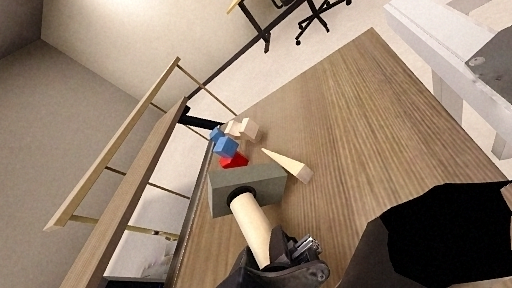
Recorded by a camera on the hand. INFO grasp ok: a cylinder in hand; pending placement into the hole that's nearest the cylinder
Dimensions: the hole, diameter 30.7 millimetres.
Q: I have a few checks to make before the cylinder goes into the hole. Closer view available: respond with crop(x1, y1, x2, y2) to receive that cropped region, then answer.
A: crop(180, 160, 280, 260)
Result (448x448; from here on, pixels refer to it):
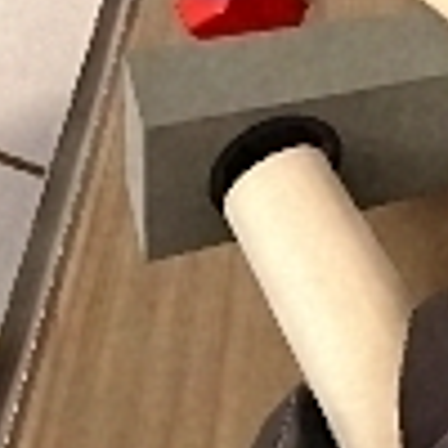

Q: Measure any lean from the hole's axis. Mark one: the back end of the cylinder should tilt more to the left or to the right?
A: left

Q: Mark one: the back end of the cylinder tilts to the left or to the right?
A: right

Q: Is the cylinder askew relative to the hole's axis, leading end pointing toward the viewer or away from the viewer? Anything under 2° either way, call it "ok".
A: toward

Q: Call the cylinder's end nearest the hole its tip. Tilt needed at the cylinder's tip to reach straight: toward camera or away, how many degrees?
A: Away, 15°

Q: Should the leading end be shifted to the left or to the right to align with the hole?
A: right

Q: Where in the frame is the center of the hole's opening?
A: (277, 170)

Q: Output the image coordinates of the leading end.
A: (274, 182)

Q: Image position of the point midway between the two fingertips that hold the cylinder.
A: (388, 375)

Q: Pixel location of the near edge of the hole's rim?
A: (261, 133)

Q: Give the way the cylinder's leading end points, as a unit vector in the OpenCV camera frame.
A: [-0.50, -0.60, 0.62]

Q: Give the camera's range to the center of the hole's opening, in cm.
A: 22.0 cm

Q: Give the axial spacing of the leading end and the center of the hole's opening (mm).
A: 4.6 mm

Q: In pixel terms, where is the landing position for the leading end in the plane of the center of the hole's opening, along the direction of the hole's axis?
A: (269, 170)

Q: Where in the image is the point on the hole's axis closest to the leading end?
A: (283, 183)

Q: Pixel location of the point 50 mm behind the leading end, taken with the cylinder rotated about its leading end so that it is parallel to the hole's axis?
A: (347, 352)
